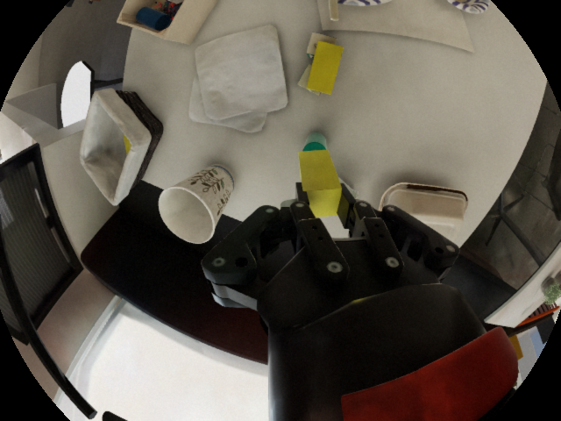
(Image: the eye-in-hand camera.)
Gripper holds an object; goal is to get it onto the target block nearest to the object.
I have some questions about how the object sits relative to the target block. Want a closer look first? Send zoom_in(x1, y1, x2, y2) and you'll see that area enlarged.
zoom_in(260, 110, 370, 220)
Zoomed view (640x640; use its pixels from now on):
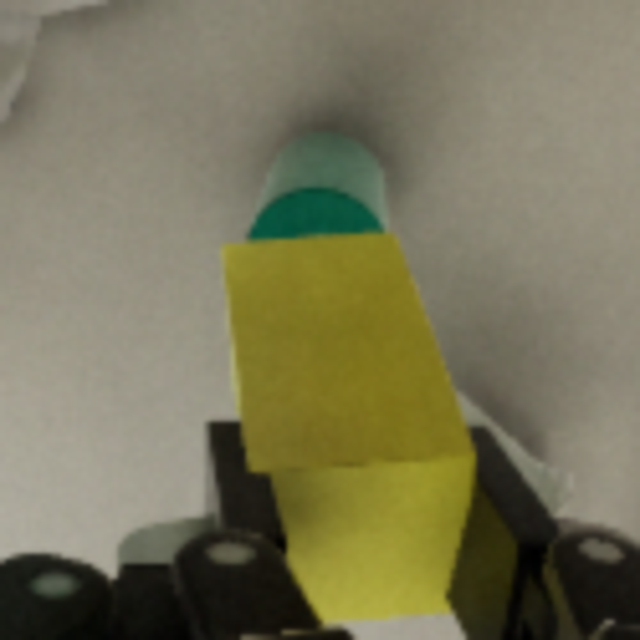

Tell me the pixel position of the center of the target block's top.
(317, 257)

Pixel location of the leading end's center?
(311, 309)

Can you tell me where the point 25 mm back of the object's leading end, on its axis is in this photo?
(330, 392)

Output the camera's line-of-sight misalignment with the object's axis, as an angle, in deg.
32

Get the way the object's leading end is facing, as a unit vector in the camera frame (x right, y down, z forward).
[0.01, -0.70, 0.71]

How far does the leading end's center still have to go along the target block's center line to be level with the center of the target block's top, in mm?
Can't tell exactly from this far: probably 12 to 37 mm. A closer look would settle it.

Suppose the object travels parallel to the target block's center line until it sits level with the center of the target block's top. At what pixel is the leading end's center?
(317, 258)

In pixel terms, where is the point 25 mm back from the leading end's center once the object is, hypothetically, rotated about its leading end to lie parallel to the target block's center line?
(305, 362)

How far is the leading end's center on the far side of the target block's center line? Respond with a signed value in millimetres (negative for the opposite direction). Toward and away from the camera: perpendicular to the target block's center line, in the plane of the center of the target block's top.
0

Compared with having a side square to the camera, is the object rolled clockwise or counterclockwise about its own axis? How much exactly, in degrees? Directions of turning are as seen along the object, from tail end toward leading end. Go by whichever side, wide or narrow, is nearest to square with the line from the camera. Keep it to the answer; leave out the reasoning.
9 degrees clockwise

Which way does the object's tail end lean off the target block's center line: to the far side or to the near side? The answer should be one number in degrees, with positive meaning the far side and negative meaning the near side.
11

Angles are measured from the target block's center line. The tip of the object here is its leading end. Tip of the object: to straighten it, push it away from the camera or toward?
Away

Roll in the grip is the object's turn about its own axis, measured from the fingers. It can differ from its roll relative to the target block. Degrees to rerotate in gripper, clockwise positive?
+7°

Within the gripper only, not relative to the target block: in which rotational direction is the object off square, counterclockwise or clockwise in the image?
Counterclockwise

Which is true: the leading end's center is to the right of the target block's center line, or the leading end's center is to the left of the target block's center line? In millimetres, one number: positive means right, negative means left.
0

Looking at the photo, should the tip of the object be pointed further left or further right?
It should be pointed further right.

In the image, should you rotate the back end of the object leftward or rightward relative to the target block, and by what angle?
Leftward, 10°
